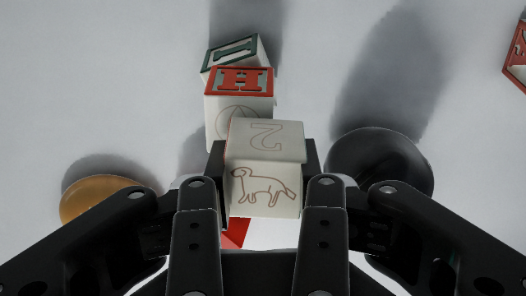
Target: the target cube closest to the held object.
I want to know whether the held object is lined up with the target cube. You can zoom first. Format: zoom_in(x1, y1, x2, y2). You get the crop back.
zoom_in(160, 30, 390, 260)
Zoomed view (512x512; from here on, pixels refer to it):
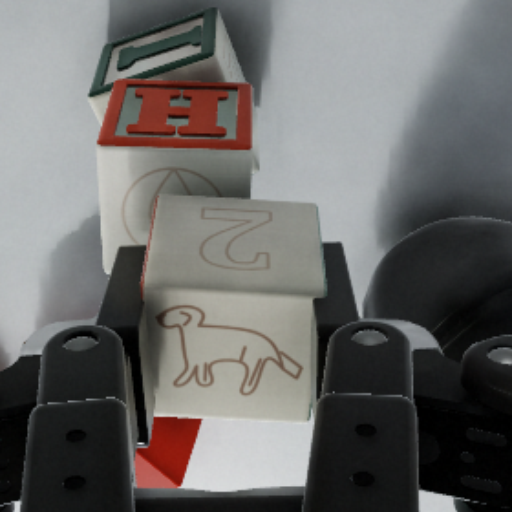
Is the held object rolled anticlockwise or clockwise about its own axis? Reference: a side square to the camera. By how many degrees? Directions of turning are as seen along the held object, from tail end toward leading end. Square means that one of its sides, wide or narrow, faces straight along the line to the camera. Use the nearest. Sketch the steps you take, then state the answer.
Across its leading end, its midline runs from (154, 256) to (310, 265)
Square to the camera, that would run from (154, 259) to (311, 263)
So it's rolled about 2° clockwise
=> 2 degrees clockwise
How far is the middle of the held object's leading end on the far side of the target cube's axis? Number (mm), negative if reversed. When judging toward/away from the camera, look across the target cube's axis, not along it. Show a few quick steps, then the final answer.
Leading end at (232, 261), target cube at (174, 215)
Gap along the axis ≈ 3.8 mm
Pushed straight on, it lands at (233, 250)
Its miss has a component of 30.8 px further from the camera
Scale that way ≈ 4.23 px/mm
Offset = 30.8 / 4.23 = 7.3 mm
=> 7.3
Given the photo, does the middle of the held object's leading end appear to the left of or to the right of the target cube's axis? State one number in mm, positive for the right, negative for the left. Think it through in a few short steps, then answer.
Leading end at (232, 261), target cube at (174, 215)
Gap along the axis ≈ 3.8 mm
Pushed straight on, it lands at (233, 250)
Its miss has a component of 60.8 px to the right
Scale that way ≈ 5.03 px/mm
Offset = 60.8 / 5.03 = 12.1 mm
=> 12.1
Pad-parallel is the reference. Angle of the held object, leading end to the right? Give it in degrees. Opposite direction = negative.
0
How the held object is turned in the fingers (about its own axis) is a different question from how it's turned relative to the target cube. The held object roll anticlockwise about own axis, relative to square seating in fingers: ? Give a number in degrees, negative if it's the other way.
-5
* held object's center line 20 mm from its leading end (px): (231, 321)
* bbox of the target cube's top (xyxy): [94, 142, 253, 281]
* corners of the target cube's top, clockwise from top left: (94, 142), (253, 147), (247, 281), (102, 277)
